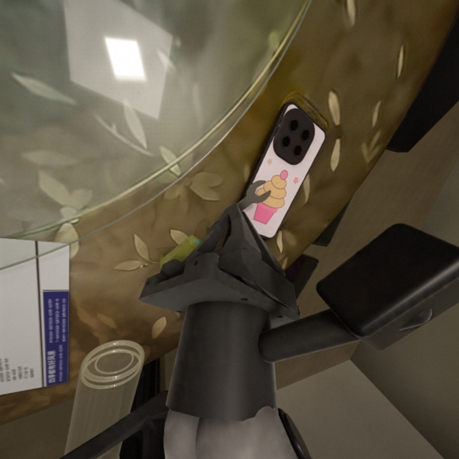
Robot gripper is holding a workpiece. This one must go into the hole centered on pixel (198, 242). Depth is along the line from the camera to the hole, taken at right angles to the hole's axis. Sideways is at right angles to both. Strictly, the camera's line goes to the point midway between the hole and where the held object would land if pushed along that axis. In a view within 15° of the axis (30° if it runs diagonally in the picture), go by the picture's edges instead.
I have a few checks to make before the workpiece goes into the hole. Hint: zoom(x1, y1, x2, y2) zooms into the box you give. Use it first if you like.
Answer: zoom(150, 190, 250, 290)
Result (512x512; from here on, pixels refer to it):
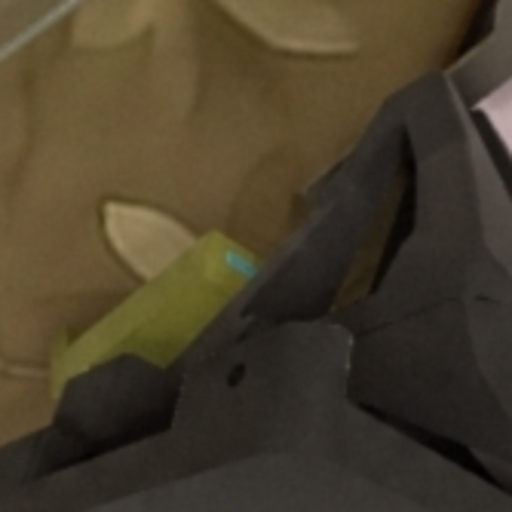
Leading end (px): (310, 206)
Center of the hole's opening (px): (251, 271)
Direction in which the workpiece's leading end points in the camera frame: [-0.76, 0.57, 0.32]
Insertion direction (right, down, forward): [-0.73, 0.53, 0.43]
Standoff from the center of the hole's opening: 14 mm
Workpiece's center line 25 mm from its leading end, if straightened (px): (392, 142)
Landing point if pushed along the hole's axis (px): (268, 239)
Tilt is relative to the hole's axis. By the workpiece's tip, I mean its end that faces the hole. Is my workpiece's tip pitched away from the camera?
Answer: No.
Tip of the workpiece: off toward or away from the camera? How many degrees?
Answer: Toward, 7°
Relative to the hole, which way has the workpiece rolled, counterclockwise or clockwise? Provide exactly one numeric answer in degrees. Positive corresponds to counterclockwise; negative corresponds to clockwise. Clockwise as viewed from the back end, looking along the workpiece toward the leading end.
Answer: 9
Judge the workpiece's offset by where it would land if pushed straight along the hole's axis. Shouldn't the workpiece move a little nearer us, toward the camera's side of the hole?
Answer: Yes
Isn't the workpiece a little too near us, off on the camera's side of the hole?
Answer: No
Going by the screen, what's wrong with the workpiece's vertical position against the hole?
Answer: It's high
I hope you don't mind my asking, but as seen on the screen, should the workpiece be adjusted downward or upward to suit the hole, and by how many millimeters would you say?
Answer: Downward, 3 mm
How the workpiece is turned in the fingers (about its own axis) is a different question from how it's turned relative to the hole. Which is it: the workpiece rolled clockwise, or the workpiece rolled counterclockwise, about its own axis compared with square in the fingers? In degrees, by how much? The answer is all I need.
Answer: Counterclockwise, 5°
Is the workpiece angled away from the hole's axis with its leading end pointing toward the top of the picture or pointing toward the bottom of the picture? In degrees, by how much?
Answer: 0°
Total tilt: 7°
